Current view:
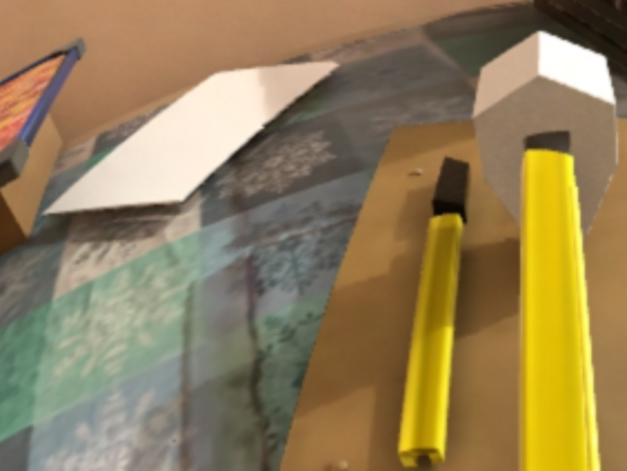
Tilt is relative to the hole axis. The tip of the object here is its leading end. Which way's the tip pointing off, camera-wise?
Toward the camera.
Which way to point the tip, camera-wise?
Away from the camera.
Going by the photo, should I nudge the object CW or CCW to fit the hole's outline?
Nudge it 16° CCW.
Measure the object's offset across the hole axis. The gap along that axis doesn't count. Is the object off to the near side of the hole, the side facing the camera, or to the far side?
near
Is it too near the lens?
Yes
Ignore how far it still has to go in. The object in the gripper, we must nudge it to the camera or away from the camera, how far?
Away from the camera, 8.3 mm.
